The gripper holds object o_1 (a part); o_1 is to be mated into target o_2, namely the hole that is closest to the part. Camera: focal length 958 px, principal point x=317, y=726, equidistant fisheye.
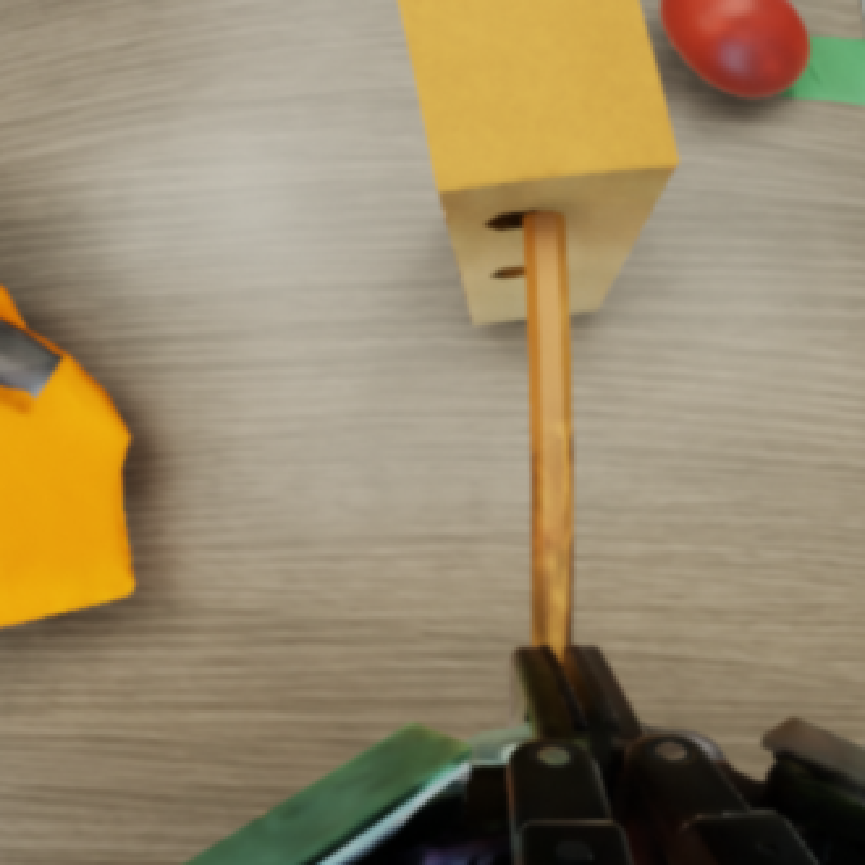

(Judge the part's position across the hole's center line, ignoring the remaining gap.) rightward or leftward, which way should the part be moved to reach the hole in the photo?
leftward
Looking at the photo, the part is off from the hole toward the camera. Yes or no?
Yes
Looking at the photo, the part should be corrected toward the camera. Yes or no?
No
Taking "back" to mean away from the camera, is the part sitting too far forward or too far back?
too far forward
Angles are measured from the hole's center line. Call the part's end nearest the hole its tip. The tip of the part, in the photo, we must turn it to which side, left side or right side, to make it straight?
left
